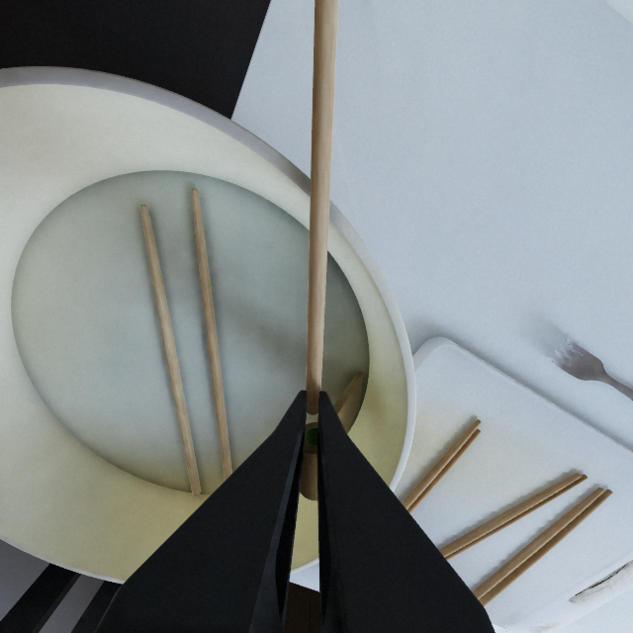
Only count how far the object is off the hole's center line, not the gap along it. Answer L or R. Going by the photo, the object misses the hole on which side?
L
